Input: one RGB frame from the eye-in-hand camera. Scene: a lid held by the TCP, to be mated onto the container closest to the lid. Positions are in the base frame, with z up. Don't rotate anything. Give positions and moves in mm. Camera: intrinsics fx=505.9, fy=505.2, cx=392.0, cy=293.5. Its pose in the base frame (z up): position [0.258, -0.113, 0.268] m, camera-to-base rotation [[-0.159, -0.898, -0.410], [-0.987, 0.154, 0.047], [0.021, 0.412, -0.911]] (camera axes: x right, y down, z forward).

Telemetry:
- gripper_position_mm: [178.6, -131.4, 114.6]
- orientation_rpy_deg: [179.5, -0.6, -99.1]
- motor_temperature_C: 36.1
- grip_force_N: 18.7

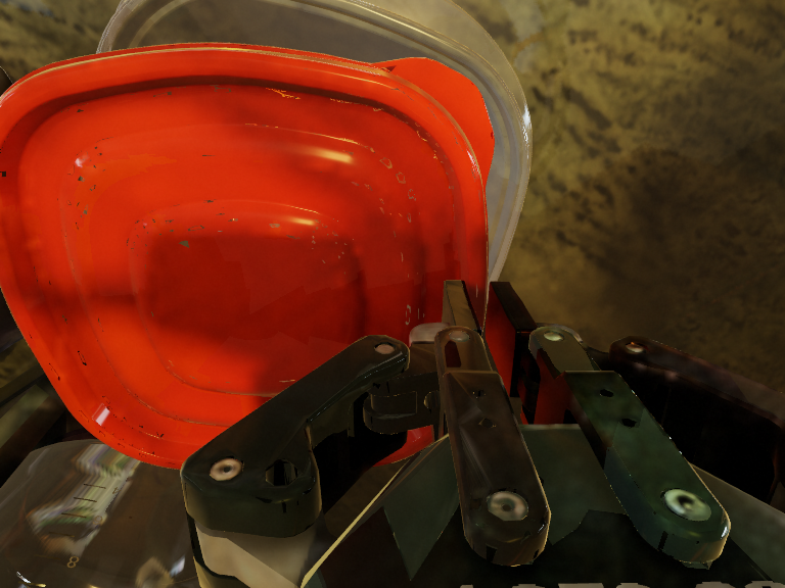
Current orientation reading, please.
[179.5, -0.6, -99.1]

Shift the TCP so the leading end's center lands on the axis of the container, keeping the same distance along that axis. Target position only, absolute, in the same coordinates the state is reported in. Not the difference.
[194.2, -144.8, 114.6]
